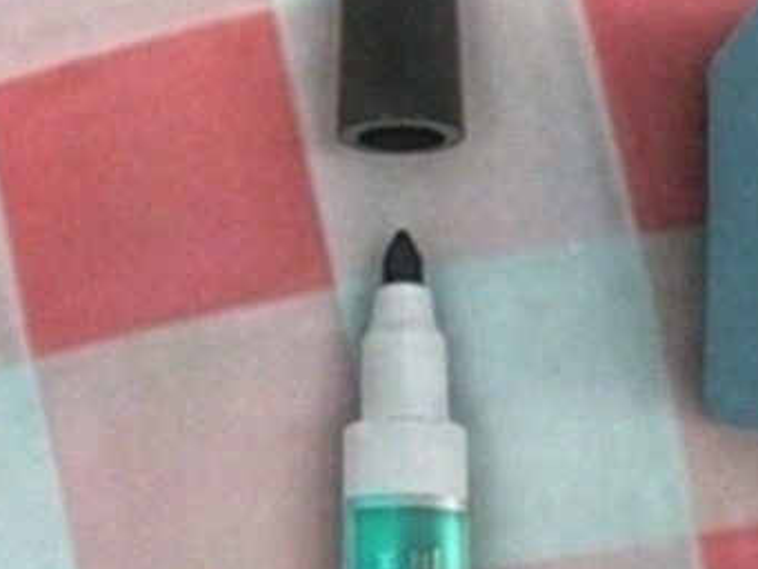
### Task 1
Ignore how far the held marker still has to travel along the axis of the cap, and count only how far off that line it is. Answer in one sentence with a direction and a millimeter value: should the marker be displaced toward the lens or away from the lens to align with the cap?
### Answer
It should be displaced 4.5 mm toward the lens.
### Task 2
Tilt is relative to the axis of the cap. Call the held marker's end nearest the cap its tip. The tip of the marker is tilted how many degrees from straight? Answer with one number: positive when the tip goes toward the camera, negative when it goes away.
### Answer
-7°
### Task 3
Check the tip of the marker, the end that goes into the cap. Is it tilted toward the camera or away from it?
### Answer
Away from it
